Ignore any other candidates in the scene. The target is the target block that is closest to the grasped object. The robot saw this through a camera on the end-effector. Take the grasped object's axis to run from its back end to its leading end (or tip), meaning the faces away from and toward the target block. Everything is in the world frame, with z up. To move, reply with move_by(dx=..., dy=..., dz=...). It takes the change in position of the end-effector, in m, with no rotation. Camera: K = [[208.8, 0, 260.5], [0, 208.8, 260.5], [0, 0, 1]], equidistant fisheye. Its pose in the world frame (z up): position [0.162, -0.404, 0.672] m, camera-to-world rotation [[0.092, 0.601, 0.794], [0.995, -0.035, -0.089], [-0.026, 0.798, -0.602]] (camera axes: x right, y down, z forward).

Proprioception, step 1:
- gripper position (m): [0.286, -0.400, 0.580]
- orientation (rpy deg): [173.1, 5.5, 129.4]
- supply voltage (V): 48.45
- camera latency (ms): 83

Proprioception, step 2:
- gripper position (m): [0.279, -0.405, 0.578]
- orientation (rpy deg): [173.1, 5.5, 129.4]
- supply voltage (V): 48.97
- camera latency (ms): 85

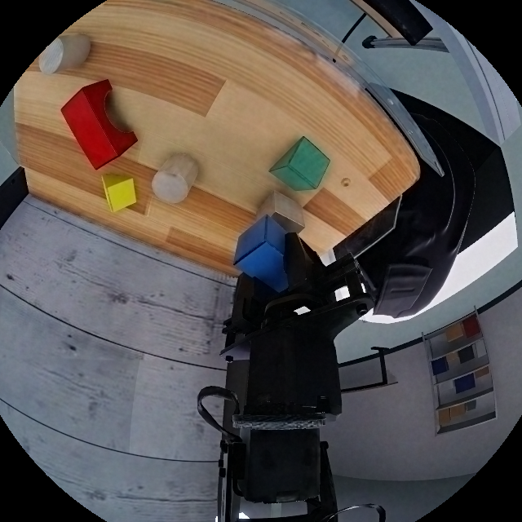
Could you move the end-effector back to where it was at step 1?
move_by(dx=0.007, dy=0.005, dz=0.002)
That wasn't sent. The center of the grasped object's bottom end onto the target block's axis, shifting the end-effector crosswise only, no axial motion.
move_by(dx=-0.002, dy=0.000, dz=0.000)
